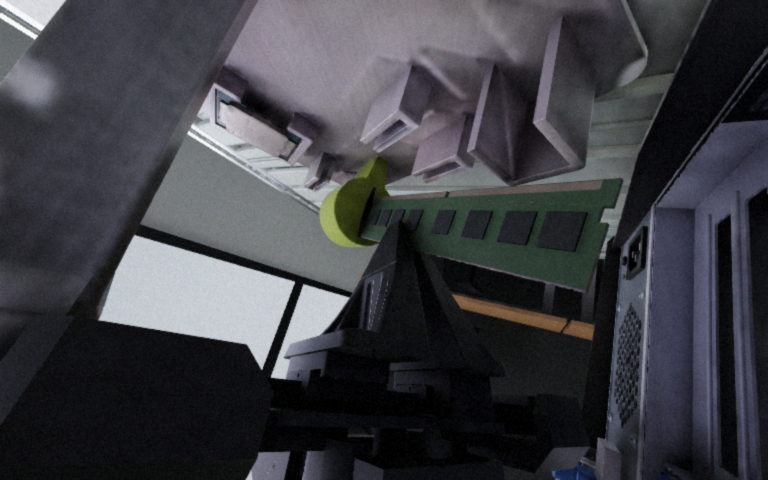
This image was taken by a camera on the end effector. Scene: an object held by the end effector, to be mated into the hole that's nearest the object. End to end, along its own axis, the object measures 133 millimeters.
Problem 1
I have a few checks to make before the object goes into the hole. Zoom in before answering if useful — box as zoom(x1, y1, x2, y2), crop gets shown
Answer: zoom(330, 110, 510, 290)
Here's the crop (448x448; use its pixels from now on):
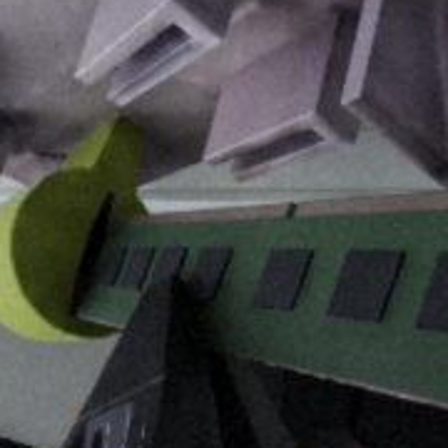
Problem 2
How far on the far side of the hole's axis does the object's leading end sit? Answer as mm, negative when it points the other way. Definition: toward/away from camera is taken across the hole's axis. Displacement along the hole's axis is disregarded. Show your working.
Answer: Leading end at x=97, y=266, hole at x=91, y=253
Gap along the axis ≈ 4.8 mm
Pushed straight in, it lands at x=89, y=269
Its miss has a component of 6.6 px nearer to the camera
Scale that way ≈ 3.08 px/mm
Offset = 6.6 / 3.08 = 2.1 mm
Final answer: -2.1
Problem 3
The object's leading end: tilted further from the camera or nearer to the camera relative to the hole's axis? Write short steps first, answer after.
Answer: If it were straight, the object would be seen about 30° from end-on
It's seen about 25° from end-on
Its tail end leans 30 - 25 = 5° nearer to the camera, so its leading end points further from the camera
Final answer: Further
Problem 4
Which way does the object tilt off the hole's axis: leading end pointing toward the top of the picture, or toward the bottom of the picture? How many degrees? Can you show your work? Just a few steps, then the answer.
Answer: Leading end at x=97, y=266
50 mm back along its center line: x=200, y=274
If it were straight, that would be at x=212, y=238
The difference has a component of 31.7 px toward the bottom of the picture
At about 4.77 px/mm, that's 31.7 / 4.77 = 6.6 mm
Its tail end leans asin(6.6 / 50) = 8° that way, so its leading end points toward the top of the picture
Final answer: 8 degrees up
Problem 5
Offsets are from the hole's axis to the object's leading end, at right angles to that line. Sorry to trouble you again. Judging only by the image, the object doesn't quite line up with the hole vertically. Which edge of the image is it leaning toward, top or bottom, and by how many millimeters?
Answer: Bottom, 4.2 mm
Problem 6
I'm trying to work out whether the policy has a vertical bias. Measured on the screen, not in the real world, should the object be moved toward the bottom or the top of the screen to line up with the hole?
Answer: Top
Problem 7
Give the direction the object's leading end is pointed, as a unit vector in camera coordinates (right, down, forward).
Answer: [-0.48, -0.11, 0.87]
